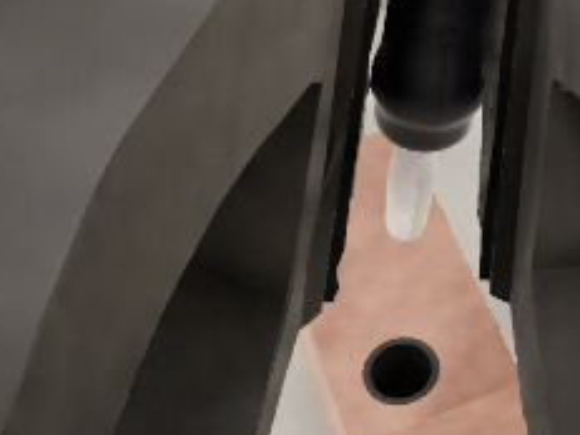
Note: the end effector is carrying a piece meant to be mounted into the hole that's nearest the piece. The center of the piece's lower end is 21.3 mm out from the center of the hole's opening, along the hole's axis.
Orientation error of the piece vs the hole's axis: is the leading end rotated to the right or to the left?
left
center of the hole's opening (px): (401, 370)
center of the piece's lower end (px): (404, 230)
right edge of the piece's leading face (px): (425, 228)
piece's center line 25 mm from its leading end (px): (426, 26)
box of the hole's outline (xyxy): [369, 343, 432, 398]
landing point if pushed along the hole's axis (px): (426, 367)
